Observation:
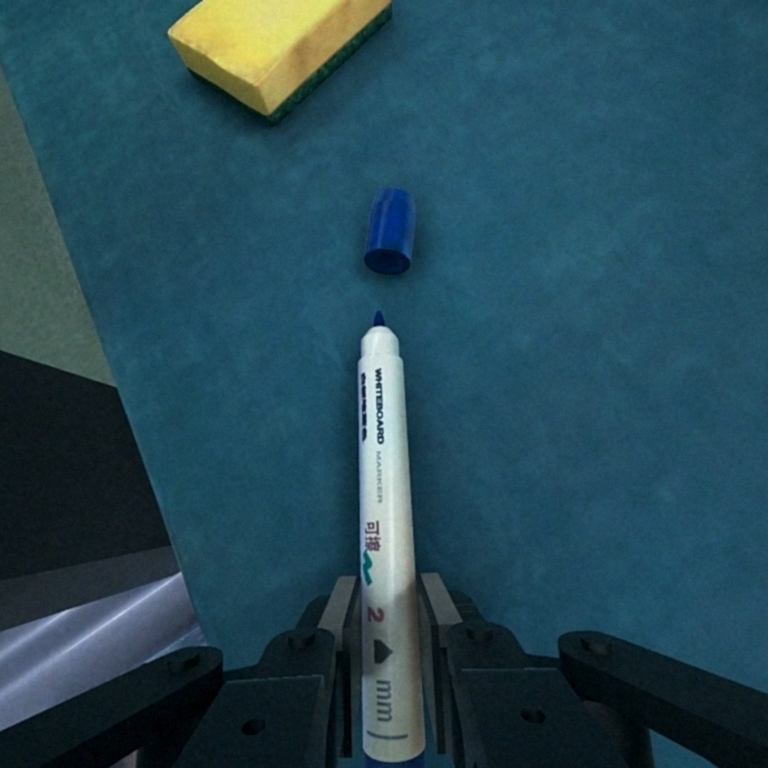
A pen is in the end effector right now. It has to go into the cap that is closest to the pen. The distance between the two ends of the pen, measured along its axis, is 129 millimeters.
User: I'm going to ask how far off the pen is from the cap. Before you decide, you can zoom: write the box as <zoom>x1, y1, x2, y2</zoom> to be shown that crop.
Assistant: <zoom>280, 180, 500, 400</zoom>
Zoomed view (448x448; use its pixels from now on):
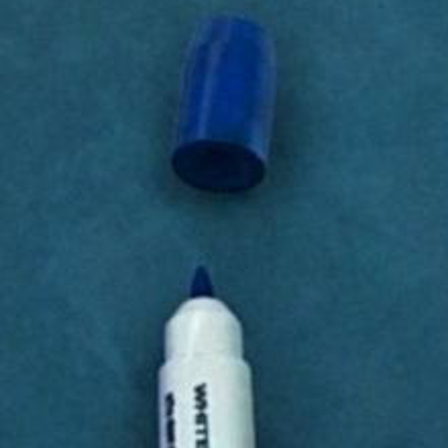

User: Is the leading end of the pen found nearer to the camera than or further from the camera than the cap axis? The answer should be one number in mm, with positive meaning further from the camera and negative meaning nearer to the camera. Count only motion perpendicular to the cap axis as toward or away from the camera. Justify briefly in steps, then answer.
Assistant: Leading end at (200, 269), cap at (218, 169)
Gap along the axis ≈ 25.6 mm
Pushed straight in, it lands at (216, 144)
Its miss has a component of 23.9 px nearer to the camera
Scale that way ≈ 2.92 px/mm
Offset = 23.9 / 2.92 = 8.2 mm
Answer: -8.2

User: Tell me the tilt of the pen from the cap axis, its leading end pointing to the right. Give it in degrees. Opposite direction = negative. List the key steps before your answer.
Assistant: Leading end at (200, 269)
30 mm back along its center line: (206, 426)
If it were straight, that would be at (181, 431)
The difference has a component of 24.1 px to the right
At about 5.94 px/mm, that's 24.1 / 5.94 = 4.1 mm
Its back end leans asin(4.1 / 30) = 8° that way, so its leading end points to the left
Answer: -8

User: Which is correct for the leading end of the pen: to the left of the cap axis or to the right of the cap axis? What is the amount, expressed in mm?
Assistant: left, 0.9 mm

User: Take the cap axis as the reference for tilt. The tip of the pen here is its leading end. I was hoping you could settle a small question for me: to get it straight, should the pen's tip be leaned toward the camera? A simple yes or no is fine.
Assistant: Yes

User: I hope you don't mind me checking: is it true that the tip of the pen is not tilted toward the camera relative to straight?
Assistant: Yes
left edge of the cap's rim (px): (183, 164)
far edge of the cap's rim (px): (215, 187)
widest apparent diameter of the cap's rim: 69 px
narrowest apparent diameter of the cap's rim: 38 px
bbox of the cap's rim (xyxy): [183, 148, 252, 187]
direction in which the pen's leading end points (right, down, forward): [-0.04, -0.93, 0.36]
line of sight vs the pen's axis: 58 deg
